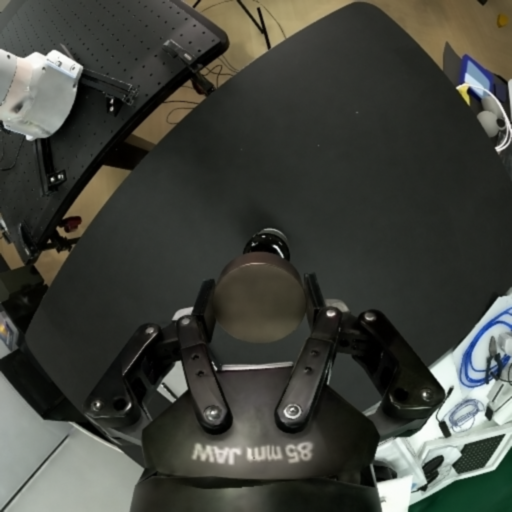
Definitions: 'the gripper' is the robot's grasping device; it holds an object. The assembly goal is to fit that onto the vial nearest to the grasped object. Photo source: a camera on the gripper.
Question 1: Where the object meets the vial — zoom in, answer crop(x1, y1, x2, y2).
crop(150, 170, 340, 360)
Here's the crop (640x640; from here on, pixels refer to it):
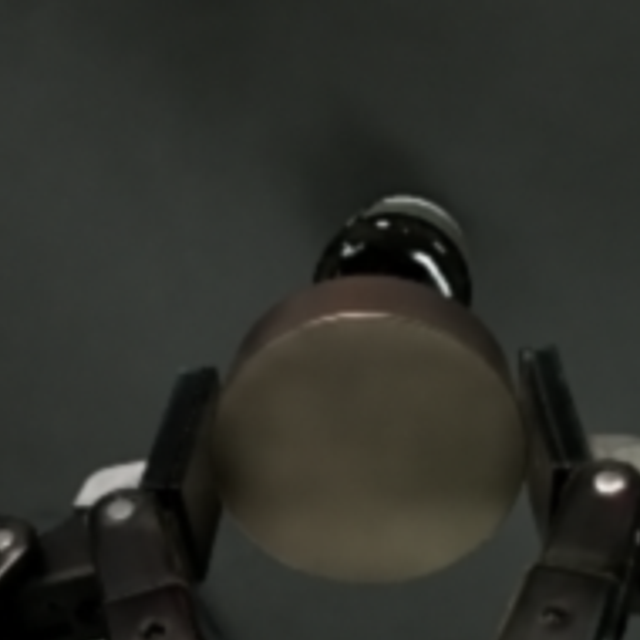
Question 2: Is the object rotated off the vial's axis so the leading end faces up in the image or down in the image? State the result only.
Up
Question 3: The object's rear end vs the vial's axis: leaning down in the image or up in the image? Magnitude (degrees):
Down, 11°
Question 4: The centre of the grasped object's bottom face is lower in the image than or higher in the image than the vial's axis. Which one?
Higher
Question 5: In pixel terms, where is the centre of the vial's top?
(385, 307)
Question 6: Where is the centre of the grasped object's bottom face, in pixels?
(369, 410)
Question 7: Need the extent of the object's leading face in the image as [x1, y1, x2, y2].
[225, 274, 514, 526]
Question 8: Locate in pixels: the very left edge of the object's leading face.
(225, 410)
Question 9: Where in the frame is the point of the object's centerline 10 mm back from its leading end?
(368, 438)
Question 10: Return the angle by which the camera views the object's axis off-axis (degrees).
30°
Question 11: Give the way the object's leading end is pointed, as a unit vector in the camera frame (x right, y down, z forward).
[0.03, -0.37, 0.93]
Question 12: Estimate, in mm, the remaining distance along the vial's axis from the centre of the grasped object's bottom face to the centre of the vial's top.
Can't tell exactly from nearly end-on: probably 154 to 187 mm. A side view would settle it.
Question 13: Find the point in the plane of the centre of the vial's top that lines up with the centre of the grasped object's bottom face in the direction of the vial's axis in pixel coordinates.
(412, 270)
